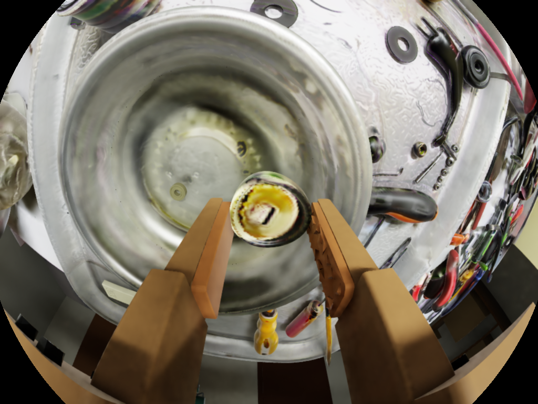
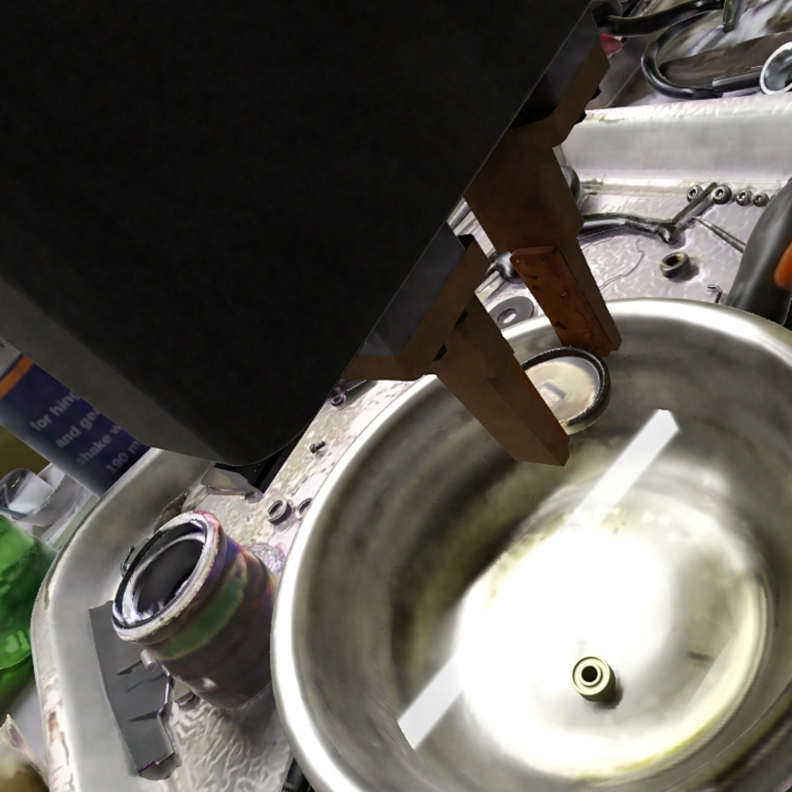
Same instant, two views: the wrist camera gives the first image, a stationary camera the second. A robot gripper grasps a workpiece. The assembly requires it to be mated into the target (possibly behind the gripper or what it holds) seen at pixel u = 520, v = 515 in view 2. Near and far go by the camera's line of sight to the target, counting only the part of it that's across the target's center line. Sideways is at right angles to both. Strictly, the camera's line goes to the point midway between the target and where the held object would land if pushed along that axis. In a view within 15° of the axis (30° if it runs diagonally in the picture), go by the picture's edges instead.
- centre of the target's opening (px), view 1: (179, 214)
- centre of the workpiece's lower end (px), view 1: (267, 209)
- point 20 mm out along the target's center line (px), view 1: (158, 249)
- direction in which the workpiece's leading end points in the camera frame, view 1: [-0.02, -0.59, 0.81]
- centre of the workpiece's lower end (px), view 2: (555, 397)
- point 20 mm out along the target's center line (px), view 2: (479, 463)
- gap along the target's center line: 3 mm
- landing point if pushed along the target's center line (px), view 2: (560, 406)
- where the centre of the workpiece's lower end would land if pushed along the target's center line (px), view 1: (267, 204)
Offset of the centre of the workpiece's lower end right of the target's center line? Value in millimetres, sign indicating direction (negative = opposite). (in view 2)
+23
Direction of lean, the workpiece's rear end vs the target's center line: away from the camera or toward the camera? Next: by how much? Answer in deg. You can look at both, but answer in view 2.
7° toward
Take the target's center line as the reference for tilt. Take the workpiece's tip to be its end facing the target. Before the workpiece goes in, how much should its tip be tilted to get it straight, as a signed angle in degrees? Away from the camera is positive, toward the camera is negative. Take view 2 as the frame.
-7°
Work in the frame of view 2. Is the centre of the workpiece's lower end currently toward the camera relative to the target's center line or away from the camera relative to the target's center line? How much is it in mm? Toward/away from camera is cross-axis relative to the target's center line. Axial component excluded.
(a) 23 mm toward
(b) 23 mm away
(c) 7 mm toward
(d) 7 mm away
b
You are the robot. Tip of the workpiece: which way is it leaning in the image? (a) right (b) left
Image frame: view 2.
b
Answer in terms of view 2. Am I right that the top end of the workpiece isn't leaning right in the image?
No
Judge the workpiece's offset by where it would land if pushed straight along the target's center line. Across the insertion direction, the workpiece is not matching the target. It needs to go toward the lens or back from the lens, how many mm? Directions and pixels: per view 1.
Back from the lens, 16 mm.
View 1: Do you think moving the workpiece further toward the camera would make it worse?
Yes
